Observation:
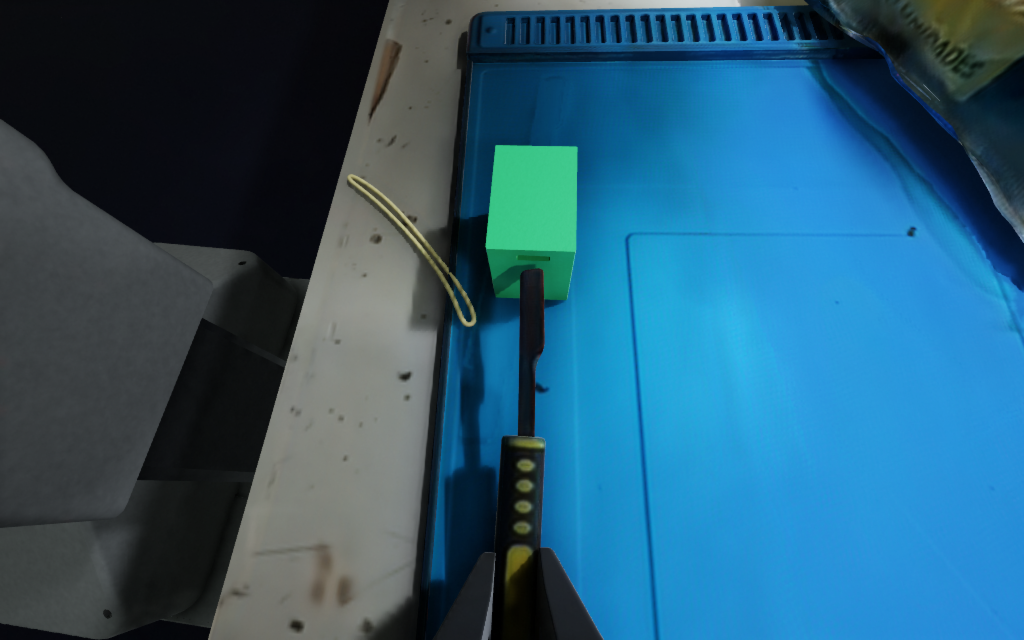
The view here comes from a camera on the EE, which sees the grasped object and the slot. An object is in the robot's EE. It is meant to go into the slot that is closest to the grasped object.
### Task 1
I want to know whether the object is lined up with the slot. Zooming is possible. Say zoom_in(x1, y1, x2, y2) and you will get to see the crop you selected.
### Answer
zoom_in(460, 240, 610, 390)
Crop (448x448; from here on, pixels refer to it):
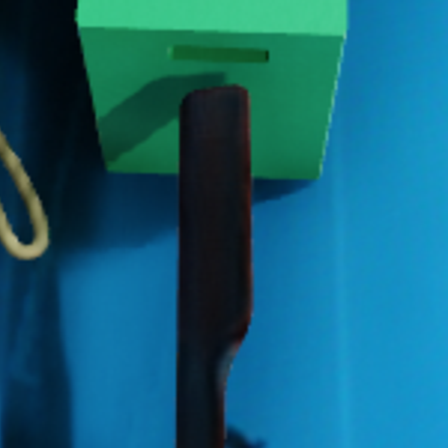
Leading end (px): (217, 84)
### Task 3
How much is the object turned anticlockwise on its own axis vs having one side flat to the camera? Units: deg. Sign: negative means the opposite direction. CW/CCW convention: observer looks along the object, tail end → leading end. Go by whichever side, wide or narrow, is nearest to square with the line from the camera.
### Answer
-1
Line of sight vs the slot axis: 61°
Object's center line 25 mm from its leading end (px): (203, 356)
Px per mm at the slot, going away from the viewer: 5.4
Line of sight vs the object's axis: 70°
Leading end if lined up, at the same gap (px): (217, 76)
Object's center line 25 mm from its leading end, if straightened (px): (203, 348)
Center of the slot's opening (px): (218, 54)
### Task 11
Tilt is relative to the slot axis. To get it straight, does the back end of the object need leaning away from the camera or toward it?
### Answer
Toward the camera
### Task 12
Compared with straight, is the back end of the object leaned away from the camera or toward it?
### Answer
Away from the camera
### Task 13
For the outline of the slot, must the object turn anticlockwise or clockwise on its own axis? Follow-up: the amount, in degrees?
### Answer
Anticlockwise, 3°
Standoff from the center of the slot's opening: 2.3 mm
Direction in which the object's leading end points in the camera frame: [0.06, -0.97, 0.22]
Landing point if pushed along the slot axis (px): (218, 62)
